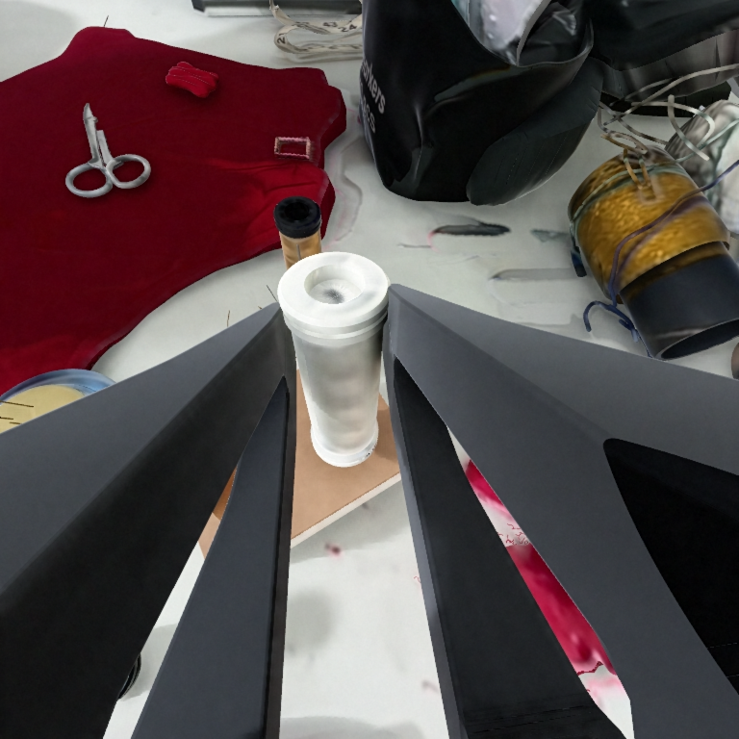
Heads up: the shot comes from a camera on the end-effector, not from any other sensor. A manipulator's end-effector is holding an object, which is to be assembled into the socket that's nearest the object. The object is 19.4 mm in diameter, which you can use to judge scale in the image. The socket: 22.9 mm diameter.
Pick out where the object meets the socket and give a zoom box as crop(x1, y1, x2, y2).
crop(220, 250, 550, 580)
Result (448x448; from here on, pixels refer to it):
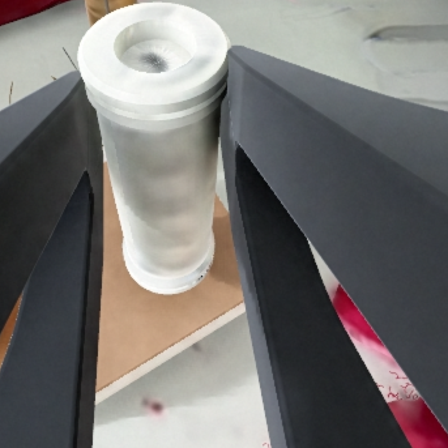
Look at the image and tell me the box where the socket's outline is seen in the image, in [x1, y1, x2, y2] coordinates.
[122, 203, 214, 293]
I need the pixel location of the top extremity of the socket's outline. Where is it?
(169, 202)
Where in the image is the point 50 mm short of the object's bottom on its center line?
(157, 85)
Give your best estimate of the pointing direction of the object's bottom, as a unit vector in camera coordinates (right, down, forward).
[-0.02, 0.61, 0.79]
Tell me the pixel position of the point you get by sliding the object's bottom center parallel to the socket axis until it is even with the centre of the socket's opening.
(169, 266)
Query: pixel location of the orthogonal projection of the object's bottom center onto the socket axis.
(168, 230)
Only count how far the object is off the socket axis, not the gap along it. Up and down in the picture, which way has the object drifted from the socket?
Down
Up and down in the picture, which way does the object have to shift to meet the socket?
Up
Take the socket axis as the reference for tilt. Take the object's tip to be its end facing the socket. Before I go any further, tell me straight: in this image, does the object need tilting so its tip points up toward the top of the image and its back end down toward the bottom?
Yes
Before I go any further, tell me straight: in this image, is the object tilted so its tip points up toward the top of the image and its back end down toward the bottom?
No
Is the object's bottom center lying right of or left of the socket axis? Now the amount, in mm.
Right, 0.3 mm
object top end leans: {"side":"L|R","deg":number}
{"side":"L","deg":2.4}
